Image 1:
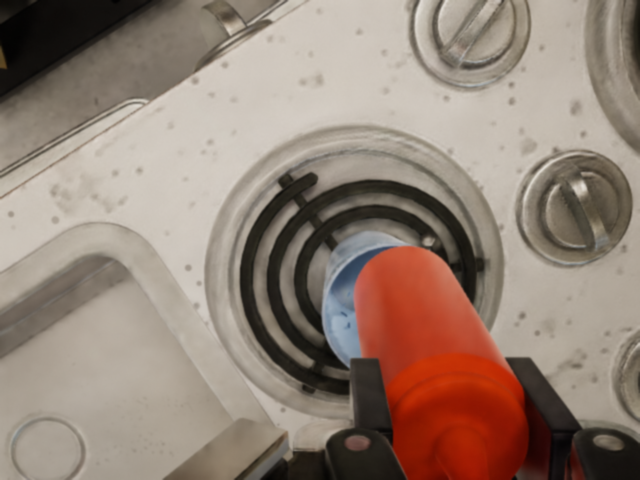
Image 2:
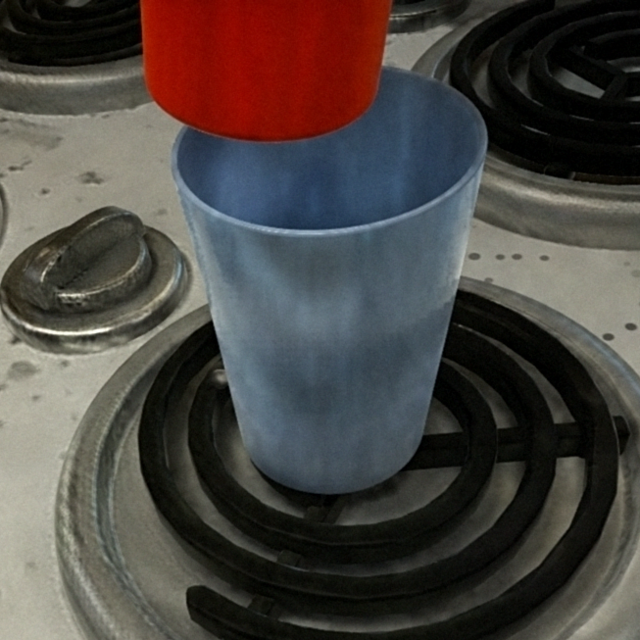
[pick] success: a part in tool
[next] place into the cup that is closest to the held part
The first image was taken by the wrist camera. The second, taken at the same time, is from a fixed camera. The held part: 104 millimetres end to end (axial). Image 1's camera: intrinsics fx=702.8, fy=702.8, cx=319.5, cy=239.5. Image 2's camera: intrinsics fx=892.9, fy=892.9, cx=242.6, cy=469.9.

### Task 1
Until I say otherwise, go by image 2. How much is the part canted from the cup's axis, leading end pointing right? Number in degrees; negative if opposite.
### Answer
-9
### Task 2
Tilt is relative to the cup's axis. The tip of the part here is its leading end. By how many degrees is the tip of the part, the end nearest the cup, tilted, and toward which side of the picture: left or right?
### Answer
9° to the left
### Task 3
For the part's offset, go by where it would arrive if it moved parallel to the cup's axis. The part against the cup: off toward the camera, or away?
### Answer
toward the camera
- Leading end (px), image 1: (404, 293)
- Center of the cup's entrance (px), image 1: (392, 313)
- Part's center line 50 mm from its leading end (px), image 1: (428, 362)
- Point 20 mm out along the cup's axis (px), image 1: (403, 328)
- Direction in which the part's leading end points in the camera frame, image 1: [-0.01, -0.27, 0.96]
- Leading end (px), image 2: (261, 86)
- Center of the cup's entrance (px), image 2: (326, 140)
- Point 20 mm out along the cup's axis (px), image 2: (319, 6)
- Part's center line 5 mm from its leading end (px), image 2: (262, 52)
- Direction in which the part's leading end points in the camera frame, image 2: [-0.04, 0.64, 0.76]
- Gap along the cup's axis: 10.6 mm
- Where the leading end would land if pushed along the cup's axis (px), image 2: (268, 153)
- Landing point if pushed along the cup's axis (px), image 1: (398, 287)
